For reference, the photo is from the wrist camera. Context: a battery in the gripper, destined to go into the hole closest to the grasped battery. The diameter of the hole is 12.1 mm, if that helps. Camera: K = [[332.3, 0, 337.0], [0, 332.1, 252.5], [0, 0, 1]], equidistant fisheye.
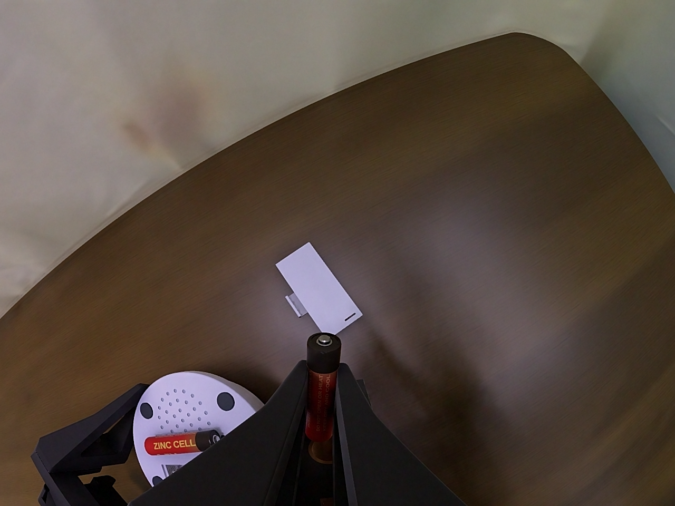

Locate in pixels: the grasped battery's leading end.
[319, 432]
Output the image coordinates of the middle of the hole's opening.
[328, 447]
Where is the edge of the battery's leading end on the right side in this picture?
[332, 432]
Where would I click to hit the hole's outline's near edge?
[330, 461]
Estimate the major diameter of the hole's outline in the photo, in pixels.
34 px
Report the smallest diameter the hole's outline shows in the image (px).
26 px
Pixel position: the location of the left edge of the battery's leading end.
[305, 432]
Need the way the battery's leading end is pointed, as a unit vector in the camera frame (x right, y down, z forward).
[-0.07, 0.94, 0.35]
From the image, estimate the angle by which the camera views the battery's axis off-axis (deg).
39°
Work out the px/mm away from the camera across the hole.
2.1
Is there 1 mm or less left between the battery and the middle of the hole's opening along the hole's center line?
yes
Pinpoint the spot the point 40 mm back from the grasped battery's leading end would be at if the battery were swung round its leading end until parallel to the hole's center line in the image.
[310, 347]
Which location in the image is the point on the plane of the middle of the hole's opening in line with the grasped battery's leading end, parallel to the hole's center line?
[319, 433]
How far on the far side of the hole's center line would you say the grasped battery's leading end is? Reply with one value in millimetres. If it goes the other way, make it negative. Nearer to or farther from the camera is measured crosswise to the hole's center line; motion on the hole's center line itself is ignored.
7.4
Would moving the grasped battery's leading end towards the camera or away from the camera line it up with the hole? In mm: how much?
towards, 7.4 mm
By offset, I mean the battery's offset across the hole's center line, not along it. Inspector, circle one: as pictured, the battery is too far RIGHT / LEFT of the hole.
Left
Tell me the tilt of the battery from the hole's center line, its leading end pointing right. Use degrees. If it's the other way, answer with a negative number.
-6
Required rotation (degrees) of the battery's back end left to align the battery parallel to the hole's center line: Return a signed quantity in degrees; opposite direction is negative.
6
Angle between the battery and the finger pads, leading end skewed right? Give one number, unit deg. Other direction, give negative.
0
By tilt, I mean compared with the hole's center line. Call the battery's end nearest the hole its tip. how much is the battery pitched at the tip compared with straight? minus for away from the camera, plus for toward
-2°
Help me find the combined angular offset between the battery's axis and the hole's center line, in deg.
6°
